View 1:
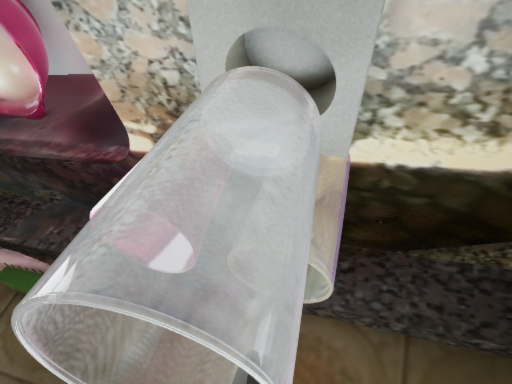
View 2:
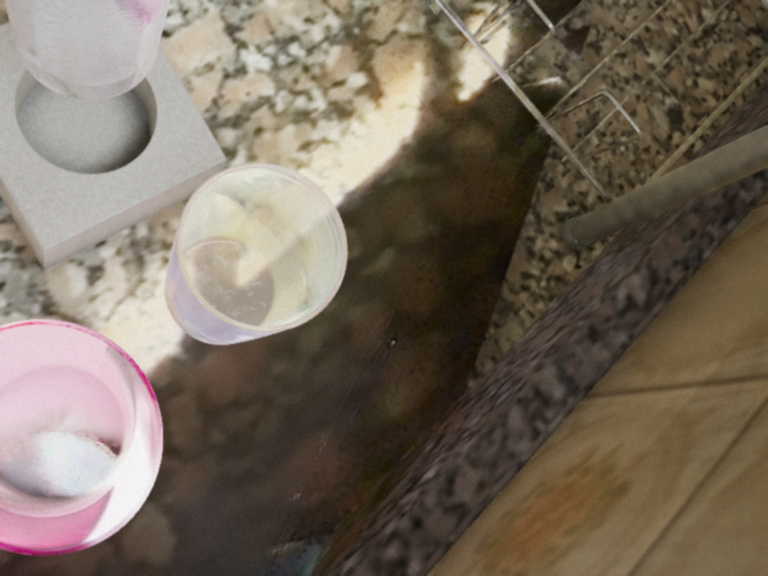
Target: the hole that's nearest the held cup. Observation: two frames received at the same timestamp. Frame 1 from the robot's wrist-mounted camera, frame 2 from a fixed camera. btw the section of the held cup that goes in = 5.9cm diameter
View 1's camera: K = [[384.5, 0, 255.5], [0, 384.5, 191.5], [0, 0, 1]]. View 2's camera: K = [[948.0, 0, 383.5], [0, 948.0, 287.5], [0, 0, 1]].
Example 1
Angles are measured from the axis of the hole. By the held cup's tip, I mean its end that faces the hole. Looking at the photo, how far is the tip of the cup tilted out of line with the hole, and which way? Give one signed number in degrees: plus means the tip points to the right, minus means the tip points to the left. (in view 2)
2.1°

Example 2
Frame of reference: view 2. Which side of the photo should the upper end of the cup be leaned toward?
The right.

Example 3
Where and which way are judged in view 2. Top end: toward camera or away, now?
away

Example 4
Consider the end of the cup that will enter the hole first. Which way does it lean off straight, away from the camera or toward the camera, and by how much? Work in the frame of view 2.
Toward the camera, 9.7°

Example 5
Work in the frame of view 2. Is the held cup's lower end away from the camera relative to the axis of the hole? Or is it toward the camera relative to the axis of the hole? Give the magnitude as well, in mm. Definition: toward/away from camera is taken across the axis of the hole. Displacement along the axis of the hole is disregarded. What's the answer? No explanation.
away, 11.0 mm

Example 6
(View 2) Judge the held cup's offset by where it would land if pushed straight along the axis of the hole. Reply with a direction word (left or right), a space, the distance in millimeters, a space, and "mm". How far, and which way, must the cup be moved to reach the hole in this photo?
right 2.6 mm

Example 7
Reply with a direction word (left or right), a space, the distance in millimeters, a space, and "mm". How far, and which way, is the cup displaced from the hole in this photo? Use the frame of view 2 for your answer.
left 2.6 mm
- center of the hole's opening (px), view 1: (278, 81)
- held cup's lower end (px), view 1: (260, 123)
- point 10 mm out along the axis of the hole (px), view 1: (273, 92)
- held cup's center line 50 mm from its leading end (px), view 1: (226, 200)
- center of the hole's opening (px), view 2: (87, 108)
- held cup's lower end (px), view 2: (86, 42)
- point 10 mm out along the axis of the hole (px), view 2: (88, 100)
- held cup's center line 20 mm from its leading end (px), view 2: (87, 13)
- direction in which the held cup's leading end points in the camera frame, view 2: [-0.29, 0.33, 0.90]
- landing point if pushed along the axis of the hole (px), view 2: (83, 84)
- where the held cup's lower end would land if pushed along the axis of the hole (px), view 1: (286, 64)
